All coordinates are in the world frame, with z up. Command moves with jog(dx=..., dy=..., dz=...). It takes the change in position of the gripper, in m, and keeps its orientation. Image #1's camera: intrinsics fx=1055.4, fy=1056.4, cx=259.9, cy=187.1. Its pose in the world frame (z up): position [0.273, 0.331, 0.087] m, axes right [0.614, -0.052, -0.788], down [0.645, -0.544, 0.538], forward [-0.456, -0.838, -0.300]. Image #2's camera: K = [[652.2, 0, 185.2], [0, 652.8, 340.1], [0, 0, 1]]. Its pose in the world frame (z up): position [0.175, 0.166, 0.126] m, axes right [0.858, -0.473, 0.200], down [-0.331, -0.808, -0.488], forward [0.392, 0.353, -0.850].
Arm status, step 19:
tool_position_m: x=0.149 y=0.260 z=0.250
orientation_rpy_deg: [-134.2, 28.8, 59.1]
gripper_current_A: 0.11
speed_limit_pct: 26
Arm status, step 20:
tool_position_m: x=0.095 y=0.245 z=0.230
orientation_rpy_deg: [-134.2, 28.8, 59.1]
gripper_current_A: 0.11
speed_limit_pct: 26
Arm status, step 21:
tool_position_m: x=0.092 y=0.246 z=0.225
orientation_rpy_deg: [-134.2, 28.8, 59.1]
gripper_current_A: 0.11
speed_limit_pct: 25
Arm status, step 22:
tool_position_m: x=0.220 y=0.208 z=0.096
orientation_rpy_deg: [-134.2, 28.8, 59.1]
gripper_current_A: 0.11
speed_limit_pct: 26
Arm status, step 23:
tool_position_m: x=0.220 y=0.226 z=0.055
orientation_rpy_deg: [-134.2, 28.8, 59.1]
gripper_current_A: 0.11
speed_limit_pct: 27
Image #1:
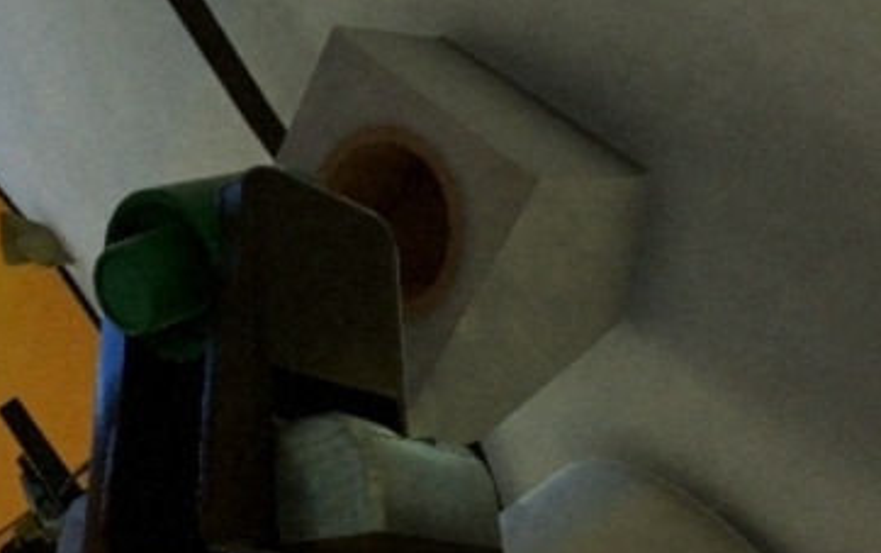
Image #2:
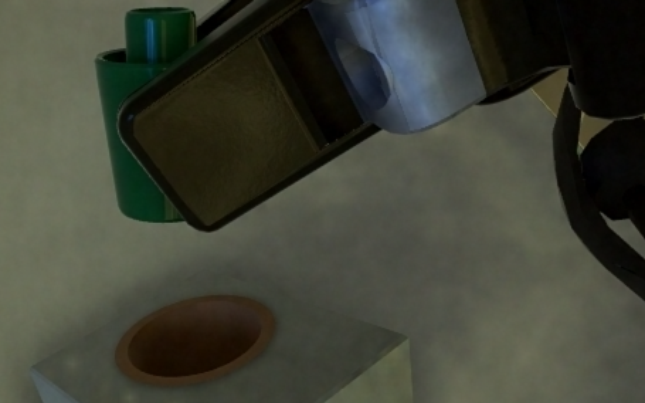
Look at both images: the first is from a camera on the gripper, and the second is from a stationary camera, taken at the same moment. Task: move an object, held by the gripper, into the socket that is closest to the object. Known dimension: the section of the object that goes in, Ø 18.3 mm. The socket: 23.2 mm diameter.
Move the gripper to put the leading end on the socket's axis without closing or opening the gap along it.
jog(dx=-0.003, dy=-0.003, dz=0.002)
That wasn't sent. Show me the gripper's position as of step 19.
x=0.149 y=0.260 z=0.250
